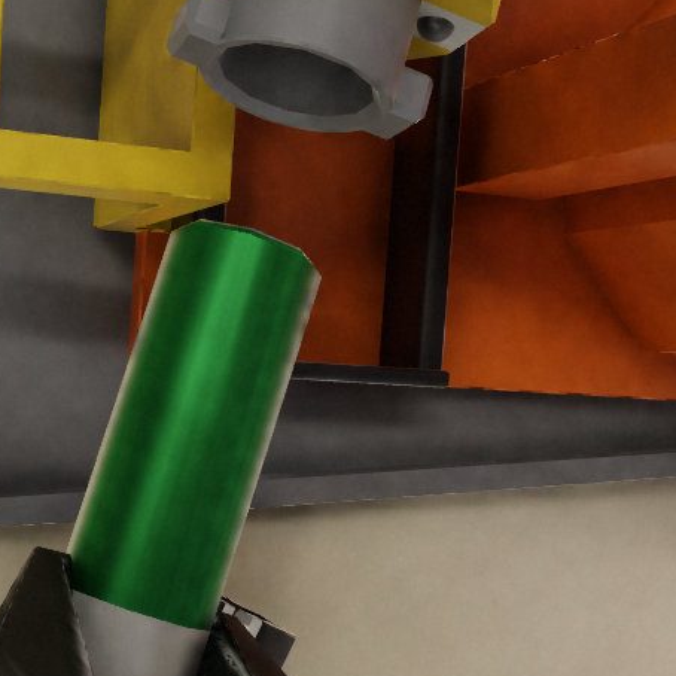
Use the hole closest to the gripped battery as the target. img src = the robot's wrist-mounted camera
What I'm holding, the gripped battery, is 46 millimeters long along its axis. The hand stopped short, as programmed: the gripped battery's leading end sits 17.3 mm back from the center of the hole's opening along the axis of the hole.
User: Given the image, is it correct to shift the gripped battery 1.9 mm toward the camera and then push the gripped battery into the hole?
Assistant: No. That move goes the wrong way. Move the gripped battery 1.9 mm away from the camera. Then push it straight in.
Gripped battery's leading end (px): (248, 246)
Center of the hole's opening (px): (292, 88)
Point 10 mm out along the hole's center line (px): (265, 182)
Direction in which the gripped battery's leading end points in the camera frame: [0.31, -0.95, 0.09]
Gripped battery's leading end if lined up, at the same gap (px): (246, 251)
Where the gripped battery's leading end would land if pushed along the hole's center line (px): (295, 81)
